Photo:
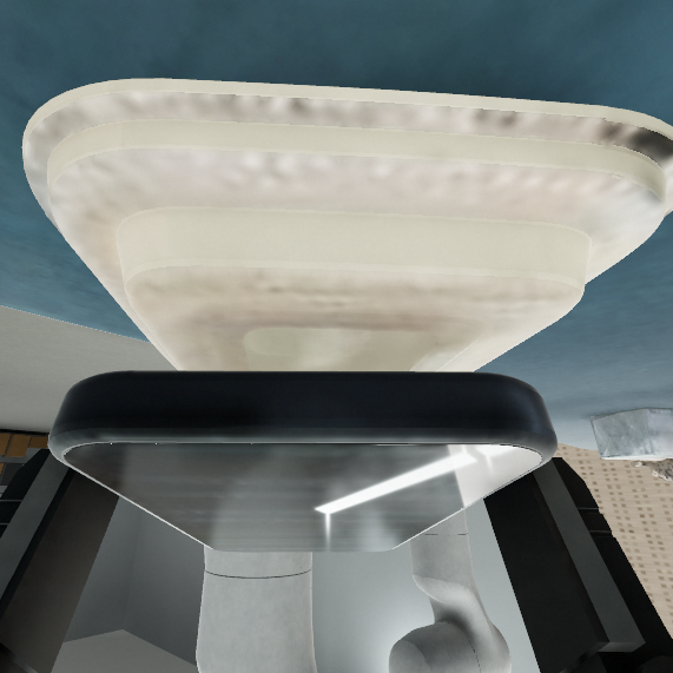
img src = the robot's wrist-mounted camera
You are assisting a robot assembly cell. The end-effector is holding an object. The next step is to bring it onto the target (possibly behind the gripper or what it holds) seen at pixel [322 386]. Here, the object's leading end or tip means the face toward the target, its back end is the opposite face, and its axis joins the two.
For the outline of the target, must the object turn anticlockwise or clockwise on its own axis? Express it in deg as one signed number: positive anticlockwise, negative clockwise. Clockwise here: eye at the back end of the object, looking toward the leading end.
-3

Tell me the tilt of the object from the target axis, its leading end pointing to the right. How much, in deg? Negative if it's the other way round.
0

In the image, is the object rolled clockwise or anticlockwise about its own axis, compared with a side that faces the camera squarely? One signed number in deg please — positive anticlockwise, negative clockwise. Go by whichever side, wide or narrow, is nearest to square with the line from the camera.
0

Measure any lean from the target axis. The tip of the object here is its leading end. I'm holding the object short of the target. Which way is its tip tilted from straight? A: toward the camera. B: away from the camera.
B

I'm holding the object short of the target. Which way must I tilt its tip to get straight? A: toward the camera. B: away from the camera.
A

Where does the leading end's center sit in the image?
(303, 487)

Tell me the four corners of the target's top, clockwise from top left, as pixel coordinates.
(108, 283), (595, 301), (393, 421), (222, 417)

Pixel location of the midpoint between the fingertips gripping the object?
(304, 427)

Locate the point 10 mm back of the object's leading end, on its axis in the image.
(302, 523)

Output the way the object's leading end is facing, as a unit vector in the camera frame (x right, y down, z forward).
[0.00, -0.79, 0.62]

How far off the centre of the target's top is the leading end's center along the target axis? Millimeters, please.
31.4 mm

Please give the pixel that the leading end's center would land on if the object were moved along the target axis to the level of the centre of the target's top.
(304, 389)

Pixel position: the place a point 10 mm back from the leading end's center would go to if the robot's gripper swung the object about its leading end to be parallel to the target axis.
(302, 523)
